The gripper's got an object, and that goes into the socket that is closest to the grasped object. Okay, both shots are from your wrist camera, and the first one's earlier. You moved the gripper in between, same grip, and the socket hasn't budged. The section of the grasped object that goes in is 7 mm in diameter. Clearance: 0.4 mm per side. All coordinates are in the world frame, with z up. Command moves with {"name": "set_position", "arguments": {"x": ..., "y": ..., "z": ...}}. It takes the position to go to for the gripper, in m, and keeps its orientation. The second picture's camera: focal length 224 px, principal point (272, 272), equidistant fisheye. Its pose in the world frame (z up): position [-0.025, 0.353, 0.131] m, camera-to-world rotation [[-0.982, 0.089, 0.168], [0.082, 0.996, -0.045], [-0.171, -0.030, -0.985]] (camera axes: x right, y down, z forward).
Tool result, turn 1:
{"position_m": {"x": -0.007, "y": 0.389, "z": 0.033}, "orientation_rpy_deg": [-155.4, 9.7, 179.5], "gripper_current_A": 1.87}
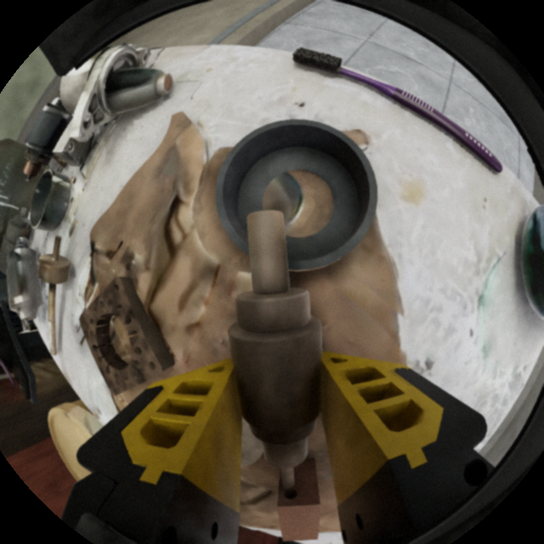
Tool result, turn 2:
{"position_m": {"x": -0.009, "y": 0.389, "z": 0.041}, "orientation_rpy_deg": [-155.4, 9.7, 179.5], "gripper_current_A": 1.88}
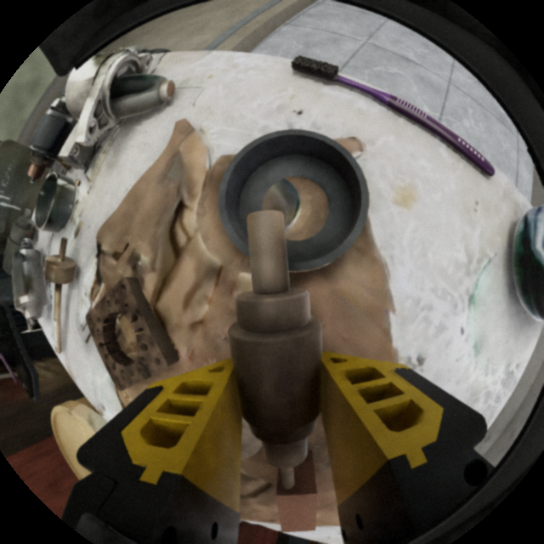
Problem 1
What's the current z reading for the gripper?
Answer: 0.041
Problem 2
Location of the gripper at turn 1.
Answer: {"x": -0.007, "y": 0.389, "z": 0.033}
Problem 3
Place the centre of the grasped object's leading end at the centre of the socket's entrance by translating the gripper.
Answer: {"name": "set_position", "arguments": {"x": -0.009, "y": 0.391, "z": 0.039}}
